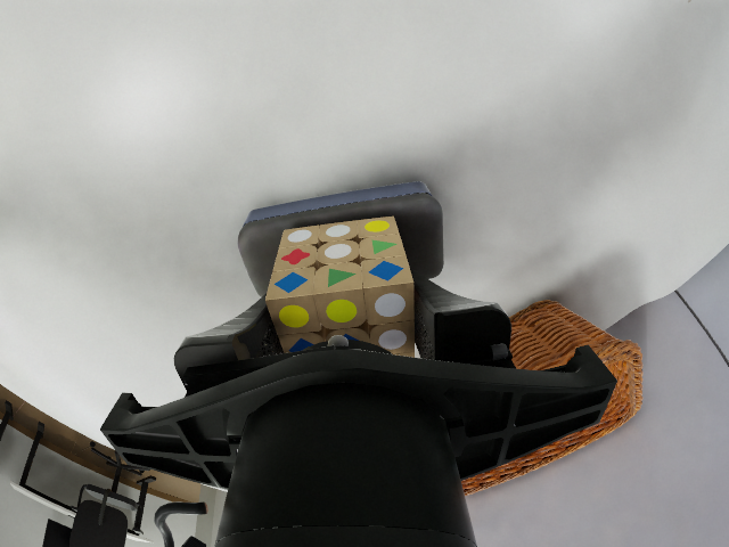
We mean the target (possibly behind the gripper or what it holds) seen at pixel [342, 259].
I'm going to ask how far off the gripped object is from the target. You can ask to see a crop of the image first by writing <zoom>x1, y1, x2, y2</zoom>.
<zoom>130, 120, 460, 450</zoom>
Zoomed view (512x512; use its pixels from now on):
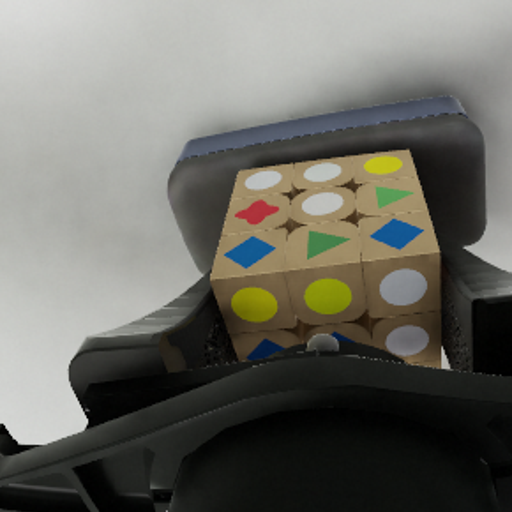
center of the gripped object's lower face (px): [334, 230]
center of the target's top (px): [329, 216]
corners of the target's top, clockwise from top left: [159, 185], [481, 128], [483, 245], [207, 289]
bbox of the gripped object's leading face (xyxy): [238, 148, 417, 299]
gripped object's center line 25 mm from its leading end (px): [335, 275]
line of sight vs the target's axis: 37 deg
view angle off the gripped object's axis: 34 deg
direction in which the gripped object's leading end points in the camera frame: [-0.05, -0.57, 0.82]
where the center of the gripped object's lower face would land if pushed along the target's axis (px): [333, 220]

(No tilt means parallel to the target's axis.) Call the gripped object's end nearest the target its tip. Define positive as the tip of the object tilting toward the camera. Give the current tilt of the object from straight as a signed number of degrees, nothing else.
-5

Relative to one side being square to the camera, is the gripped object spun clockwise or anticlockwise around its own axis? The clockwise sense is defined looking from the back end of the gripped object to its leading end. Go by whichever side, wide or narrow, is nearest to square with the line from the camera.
anticlockwise

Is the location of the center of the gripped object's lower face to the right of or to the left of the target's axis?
right

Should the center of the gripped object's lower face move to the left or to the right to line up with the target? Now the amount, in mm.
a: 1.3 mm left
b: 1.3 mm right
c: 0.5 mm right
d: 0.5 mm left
a

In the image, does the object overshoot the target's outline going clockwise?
Yes.

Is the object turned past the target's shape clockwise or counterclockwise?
clockwise

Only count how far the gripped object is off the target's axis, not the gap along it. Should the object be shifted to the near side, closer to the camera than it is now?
Yes

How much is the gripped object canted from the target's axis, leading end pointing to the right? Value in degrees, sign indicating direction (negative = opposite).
+1
